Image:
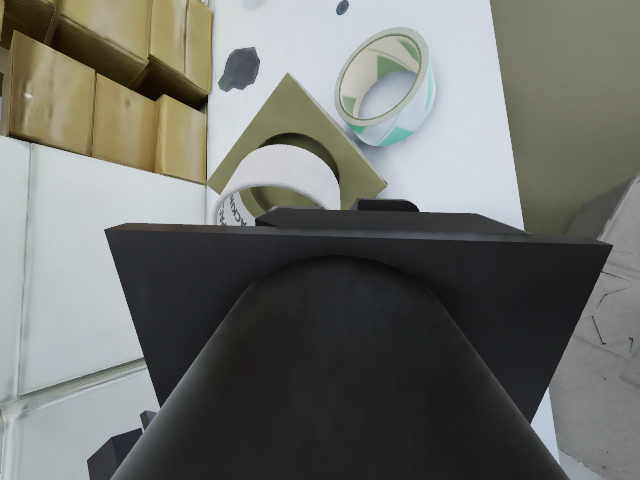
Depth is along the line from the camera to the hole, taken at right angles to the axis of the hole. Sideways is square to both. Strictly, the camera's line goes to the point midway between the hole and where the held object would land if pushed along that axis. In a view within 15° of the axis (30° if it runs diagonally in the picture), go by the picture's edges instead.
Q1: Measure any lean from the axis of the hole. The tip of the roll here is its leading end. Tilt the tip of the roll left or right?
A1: Right
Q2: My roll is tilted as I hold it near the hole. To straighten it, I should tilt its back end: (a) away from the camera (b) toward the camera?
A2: b
